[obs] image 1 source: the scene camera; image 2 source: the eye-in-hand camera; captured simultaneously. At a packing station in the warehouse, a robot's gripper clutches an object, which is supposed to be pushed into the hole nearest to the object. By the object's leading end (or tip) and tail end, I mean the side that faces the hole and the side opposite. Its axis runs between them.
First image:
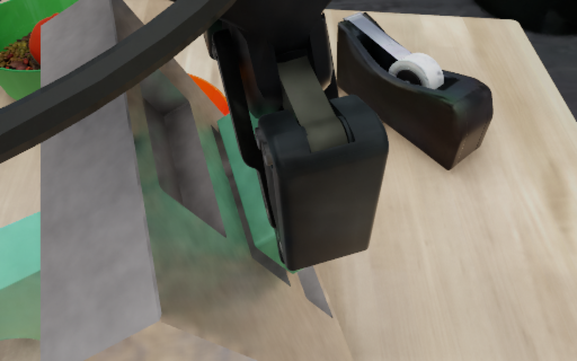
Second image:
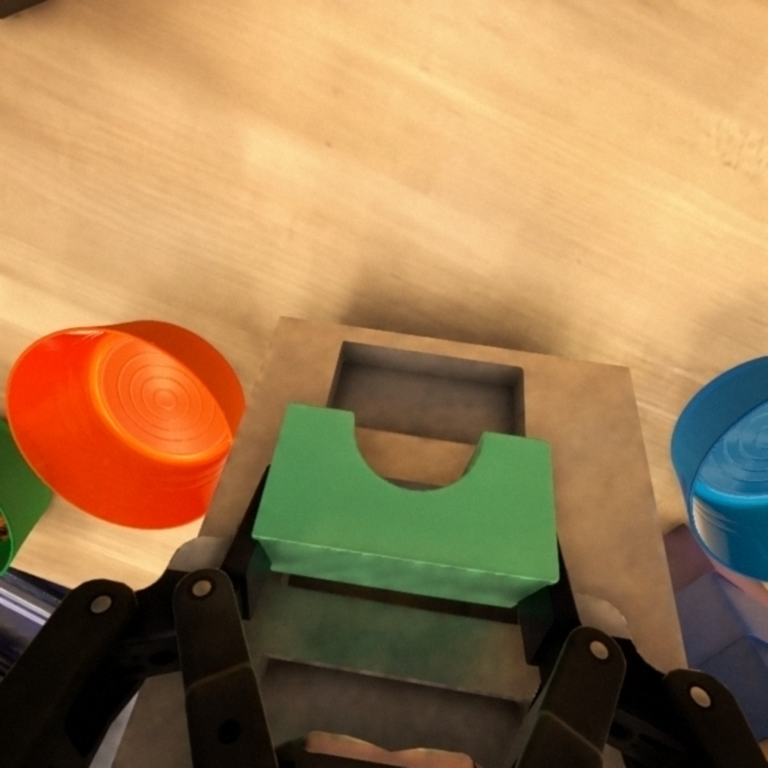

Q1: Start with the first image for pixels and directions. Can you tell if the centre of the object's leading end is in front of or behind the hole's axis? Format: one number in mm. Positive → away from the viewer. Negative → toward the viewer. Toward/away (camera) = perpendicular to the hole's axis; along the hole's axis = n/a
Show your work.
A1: The first image: leading end at (252, 196), hole at (249, 203)
The second image: leading end at (398, 527), hole at (411, 539)
Let g be the gap along the axis, d the offset away from the first image's camera, and s the offset downward in the first image
s ≈ -2.2 mm
In the first image it looks 3.0 mm out along the axis: 0.97 g + 0.25 d = 3.0
In the second image it looks -5.2 mm across the axis (right is positive): -0.76 d + 0.65 s = -5.2
Solving: g = 1.8 mm, d = 5.0 mm
So: 5.0
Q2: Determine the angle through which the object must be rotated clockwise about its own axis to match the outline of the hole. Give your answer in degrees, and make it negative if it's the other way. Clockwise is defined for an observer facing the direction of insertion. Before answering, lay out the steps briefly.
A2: Across its leading end, its midline runs from (234, 140) to (275, 262)
Matched to the hole, that would run from (234, 141) to (274, 262)
So it's rolled about 1° anticlockwise
So: 1
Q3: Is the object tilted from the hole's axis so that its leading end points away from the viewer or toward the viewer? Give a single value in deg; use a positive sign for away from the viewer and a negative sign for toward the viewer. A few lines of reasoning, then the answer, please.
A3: If it were straight, the object would be seen about 76° from end-on
It's seen about 75° from end-on
Its tail end leans 76 - 75 = 1° toward the viewer, so its leading end points away from the viewer
So: 1
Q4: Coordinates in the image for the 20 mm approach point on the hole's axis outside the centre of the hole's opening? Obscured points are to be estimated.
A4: (286, 182)
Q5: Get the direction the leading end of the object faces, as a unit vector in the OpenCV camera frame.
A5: [-0.86, 0.48, 0.18]
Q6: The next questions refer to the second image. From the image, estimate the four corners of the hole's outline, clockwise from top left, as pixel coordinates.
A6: (310, 465), (527, 499), (531, 628), (279, 585)
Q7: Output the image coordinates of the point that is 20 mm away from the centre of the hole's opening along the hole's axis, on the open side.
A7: (418, 518)
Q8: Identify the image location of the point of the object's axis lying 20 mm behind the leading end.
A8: (404, 507)
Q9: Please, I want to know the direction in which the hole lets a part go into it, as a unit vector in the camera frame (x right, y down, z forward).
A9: [-0.06, 0.58, 0.82]
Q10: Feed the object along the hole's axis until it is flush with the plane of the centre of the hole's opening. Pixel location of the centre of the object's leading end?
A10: (398, 529)
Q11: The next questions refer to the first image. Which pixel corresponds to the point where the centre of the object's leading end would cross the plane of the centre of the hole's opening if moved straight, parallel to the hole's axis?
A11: (249, 197)
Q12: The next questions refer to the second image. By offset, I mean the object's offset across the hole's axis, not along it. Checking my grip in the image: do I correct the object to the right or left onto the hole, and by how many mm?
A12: Right, 5.1 mm
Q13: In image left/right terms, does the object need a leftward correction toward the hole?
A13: No
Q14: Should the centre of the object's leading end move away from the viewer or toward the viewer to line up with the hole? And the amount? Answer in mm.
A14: 1.8 mm toward
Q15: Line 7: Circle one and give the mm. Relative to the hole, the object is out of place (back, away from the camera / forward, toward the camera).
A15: Back, away from the camera, 1.8 mm
